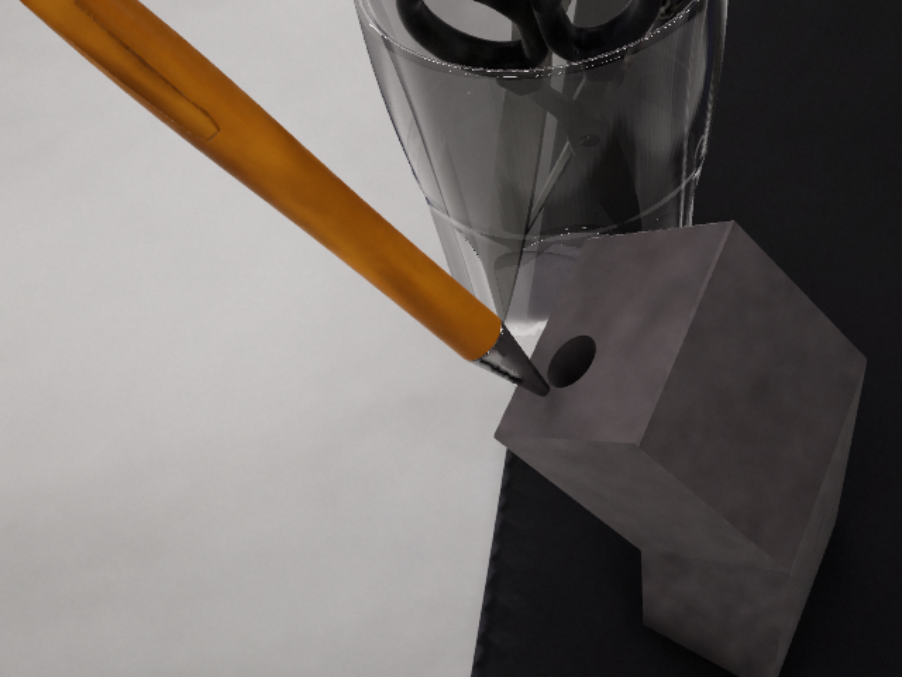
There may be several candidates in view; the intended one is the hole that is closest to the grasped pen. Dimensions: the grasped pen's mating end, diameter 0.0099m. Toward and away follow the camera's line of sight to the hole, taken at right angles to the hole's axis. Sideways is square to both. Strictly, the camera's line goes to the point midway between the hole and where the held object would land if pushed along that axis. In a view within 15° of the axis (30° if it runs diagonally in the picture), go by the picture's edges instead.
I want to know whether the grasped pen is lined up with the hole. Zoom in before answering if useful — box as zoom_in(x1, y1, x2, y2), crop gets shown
zoom_in(420, 250, 640, 470)
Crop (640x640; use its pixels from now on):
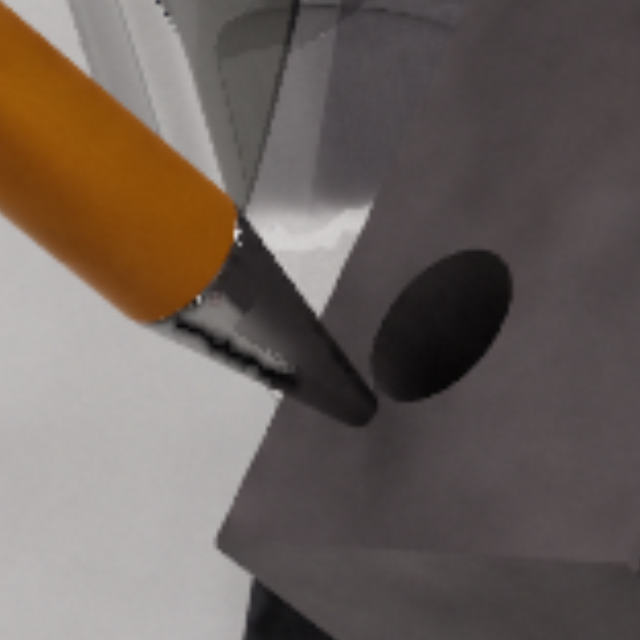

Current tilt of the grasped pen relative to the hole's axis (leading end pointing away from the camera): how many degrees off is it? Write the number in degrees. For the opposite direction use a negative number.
-1

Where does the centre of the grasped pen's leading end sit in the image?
(365,413)

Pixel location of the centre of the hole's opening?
(440,324)

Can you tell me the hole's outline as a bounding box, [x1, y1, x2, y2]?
[370, 248, 511, 401]

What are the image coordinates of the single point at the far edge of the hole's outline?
(400,293)

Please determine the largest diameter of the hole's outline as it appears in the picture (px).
180

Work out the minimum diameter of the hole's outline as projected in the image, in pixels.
103

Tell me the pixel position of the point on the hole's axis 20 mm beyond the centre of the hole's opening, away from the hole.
(239,153)

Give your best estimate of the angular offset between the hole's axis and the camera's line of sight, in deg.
55

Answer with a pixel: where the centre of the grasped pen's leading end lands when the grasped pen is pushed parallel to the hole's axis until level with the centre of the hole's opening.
(383,428)
